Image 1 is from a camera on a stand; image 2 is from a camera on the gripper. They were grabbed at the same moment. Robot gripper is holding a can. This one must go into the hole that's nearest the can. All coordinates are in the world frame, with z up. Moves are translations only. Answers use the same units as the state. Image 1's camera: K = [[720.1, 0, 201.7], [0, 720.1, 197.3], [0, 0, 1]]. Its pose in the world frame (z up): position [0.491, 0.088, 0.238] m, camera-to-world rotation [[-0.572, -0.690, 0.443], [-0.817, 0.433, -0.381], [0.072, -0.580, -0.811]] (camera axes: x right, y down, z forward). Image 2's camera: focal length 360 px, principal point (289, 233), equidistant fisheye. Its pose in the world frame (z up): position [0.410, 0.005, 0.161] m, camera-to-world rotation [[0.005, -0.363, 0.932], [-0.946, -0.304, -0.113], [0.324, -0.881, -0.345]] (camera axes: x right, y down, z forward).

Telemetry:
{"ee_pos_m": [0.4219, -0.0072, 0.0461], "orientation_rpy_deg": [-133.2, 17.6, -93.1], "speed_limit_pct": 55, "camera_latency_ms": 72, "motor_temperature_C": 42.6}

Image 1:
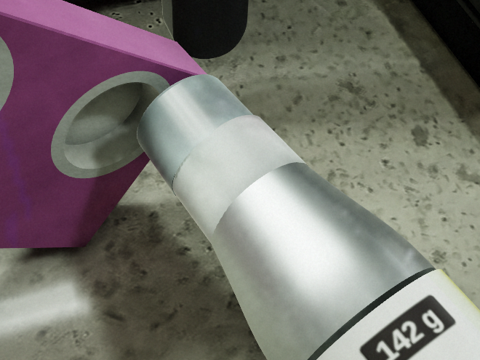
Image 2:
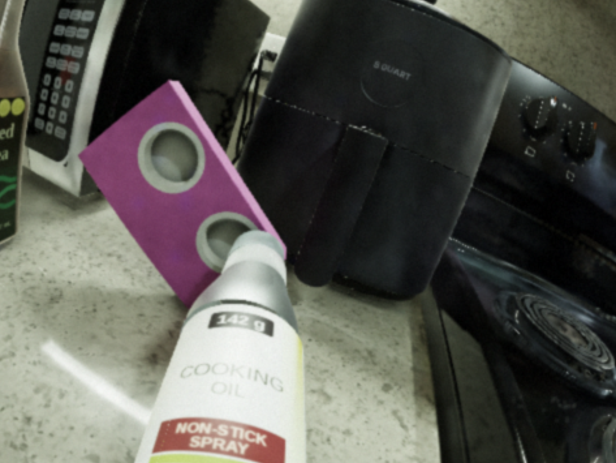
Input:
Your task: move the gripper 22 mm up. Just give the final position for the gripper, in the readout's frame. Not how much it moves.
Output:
[0.4219, -0.0072, 0.0681]

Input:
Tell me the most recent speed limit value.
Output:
55%

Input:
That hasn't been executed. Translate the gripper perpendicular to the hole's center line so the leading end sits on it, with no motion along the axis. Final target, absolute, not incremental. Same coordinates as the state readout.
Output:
[0.4219, 0.0121, 0.0421]
